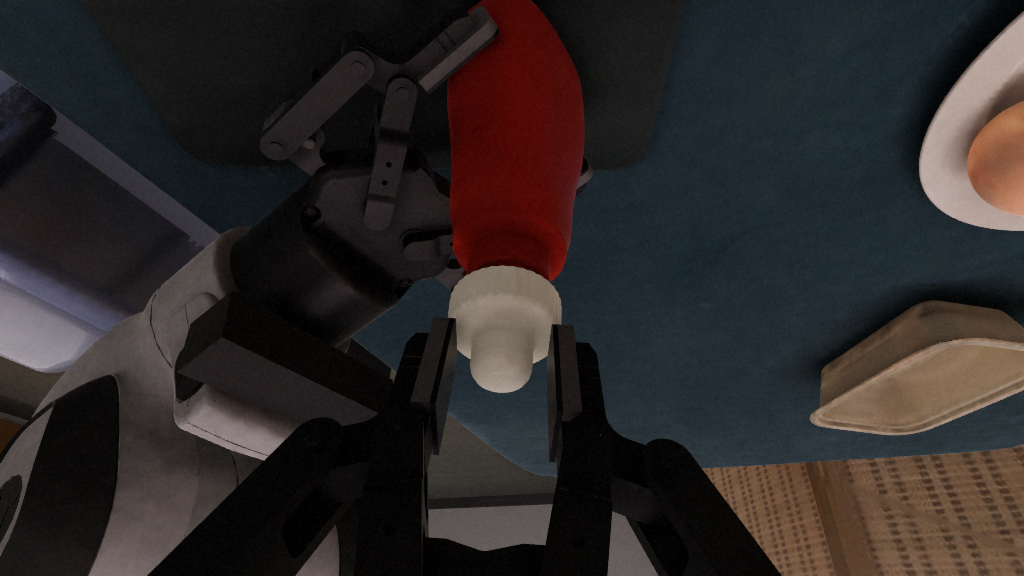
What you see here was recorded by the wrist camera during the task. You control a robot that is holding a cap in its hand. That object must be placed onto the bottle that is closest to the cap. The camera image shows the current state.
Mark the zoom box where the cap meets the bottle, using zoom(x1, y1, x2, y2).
zoom(390, 200, 590, 400)
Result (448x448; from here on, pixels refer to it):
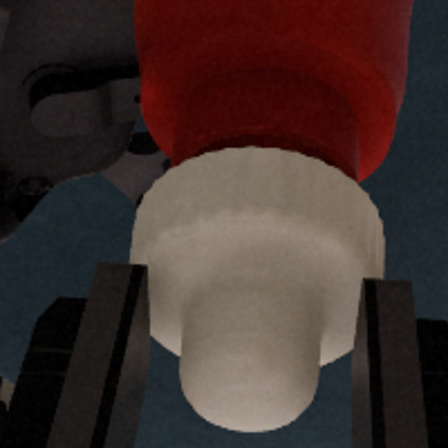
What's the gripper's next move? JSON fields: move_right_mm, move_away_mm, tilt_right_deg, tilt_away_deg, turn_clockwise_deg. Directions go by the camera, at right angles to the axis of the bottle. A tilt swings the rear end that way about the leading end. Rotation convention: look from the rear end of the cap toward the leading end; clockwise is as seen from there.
{"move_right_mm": 0.0, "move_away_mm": -2.1, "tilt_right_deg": 0, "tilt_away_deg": 9, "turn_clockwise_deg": 0}
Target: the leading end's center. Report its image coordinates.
(259,236)
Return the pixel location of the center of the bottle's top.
(262,187)
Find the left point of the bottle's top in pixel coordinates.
(167,180)
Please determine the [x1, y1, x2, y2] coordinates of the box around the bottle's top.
[168, 127, 358, 240]
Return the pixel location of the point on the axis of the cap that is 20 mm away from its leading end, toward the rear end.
(251,339)
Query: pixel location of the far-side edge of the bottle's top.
(259,239)
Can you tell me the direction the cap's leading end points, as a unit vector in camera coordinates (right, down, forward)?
[0.04, -0.71, 0.70]
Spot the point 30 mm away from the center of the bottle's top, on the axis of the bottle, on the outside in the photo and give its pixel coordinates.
(250,357)
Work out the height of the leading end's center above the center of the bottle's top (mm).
8
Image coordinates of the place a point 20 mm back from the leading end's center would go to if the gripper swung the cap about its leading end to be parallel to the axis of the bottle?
(250,351)
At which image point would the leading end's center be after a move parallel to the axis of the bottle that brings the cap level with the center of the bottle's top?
(262,195)
